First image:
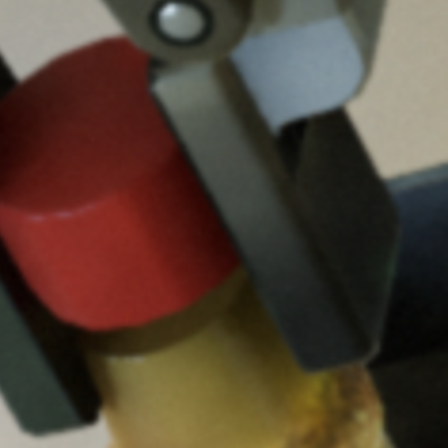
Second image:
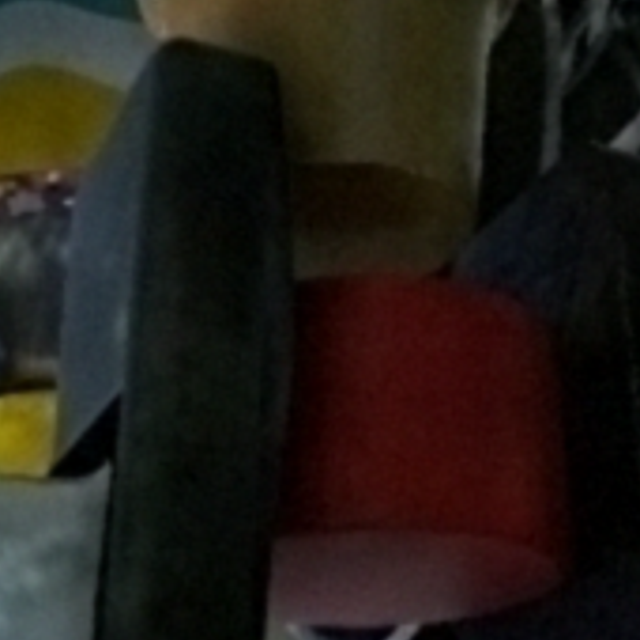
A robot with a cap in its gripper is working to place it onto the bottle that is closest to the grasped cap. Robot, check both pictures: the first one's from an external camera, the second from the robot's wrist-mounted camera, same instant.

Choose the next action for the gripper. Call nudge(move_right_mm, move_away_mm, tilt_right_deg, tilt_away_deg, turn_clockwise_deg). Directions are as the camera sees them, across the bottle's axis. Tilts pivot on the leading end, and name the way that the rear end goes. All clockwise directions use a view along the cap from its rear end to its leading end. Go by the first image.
nudge(-1.7, 2.6, 0, -1, 0)
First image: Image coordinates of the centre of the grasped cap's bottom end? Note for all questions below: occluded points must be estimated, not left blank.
[153, 238]
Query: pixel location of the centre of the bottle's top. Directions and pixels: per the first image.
[159, 288]
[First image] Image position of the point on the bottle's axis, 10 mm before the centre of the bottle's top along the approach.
[116, 210]
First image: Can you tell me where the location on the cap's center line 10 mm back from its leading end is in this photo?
[109, 158]
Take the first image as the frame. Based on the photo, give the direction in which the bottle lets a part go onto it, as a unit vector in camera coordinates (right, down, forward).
[0.38, 0.69, 0.61]
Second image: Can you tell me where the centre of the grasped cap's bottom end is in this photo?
[362, 355]
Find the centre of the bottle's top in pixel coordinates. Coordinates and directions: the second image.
[331, 234]
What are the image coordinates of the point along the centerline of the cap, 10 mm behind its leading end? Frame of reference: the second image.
[364, 510]
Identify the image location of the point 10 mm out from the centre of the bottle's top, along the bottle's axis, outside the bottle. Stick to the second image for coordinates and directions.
[333, 384]
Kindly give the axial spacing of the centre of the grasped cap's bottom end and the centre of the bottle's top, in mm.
7.1 mm
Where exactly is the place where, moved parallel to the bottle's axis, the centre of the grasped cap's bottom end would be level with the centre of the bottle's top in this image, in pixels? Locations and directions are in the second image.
[360, 251]
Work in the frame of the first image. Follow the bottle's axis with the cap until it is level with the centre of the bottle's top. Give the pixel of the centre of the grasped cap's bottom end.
[184, 294]
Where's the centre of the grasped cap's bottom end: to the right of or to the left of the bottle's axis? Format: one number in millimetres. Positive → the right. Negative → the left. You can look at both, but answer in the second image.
+1.8
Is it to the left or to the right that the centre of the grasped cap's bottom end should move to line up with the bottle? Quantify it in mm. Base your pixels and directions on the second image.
Left, 1.8 mm
